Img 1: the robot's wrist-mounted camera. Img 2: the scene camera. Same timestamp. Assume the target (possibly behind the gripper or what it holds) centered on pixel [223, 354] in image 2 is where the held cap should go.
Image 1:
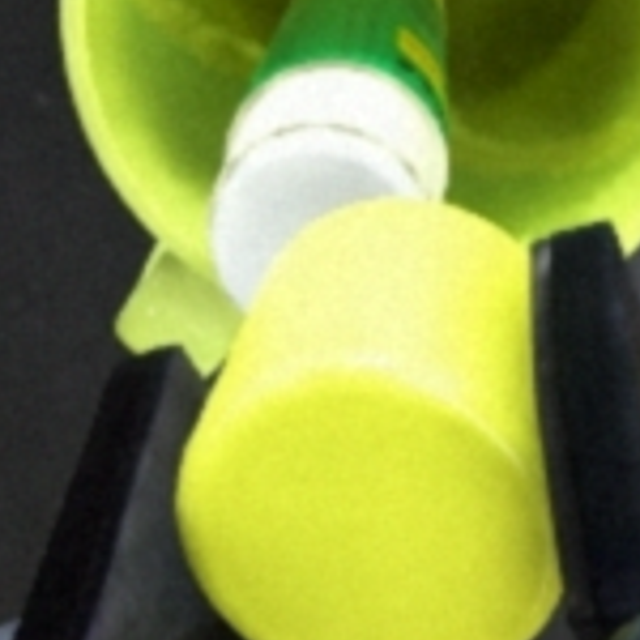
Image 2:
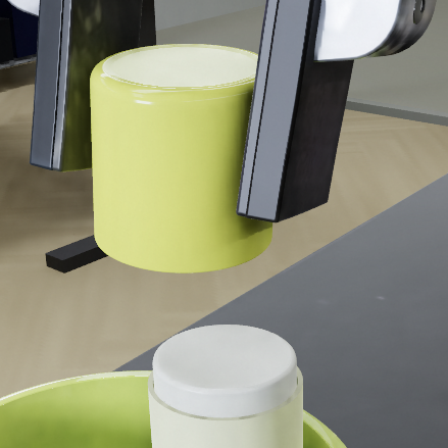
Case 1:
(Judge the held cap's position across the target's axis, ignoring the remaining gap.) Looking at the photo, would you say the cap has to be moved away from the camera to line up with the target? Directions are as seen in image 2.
No

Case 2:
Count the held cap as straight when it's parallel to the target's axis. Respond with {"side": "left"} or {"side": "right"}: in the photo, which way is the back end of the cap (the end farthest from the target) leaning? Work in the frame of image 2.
{"side": "right"}

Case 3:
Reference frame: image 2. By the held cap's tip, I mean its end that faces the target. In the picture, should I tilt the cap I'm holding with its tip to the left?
No

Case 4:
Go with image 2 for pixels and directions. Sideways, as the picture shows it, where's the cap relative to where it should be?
Too far left

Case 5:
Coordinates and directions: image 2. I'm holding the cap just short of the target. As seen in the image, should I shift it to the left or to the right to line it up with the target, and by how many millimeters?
To the right, 6.3 mm

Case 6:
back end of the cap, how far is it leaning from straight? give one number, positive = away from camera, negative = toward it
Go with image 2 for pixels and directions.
-4°
